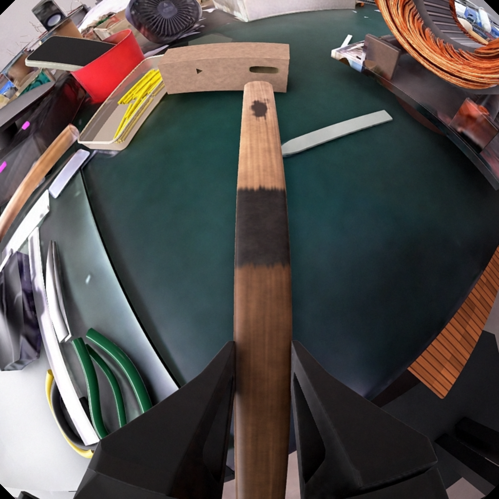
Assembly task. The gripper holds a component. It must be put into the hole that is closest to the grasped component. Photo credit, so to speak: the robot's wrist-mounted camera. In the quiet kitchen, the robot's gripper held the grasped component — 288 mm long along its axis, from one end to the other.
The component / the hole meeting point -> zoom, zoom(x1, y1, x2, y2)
zoom(200, 40, 310, 150)
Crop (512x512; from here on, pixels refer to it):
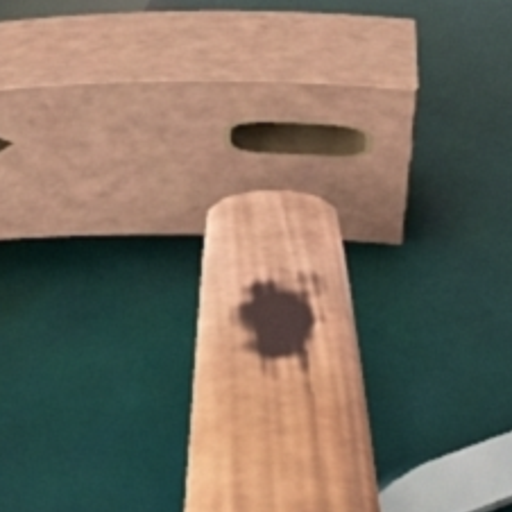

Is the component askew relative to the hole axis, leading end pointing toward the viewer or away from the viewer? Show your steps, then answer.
If it were straight, the component would be seen about 34° from end-on
It's seen about 33° from end-on
Its back end leans 34 - 33 = 1° toward the viewer, so its leading end points away from the viewer
Answer: Away

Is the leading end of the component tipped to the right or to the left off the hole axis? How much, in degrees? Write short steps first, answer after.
Leading end at [271, 194]
50 mm back along its center line: [277, 373]
If it were straight, that would be at [245, 378]
The difference has a component of 31.0 px to the right
At about 6.9 px/mm, that's 31.0 / 6.9 = 4.5 mm
Its back end leans asin(4.5 / 50) = 5° that way, so its leading end points to the left
Answer: Left, 5 degrees

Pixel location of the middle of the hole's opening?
[298, 138]

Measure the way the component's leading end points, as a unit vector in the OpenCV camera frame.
[0.00, -0.96, 0.28]

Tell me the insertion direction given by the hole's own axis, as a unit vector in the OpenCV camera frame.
[0.10, -0.96, 0.26]

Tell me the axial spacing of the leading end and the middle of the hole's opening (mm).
20.8 mm

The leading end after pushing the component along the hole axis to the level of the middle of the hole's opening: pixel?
[279, 137]

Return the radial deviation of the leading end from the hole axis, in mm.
3.4 mm
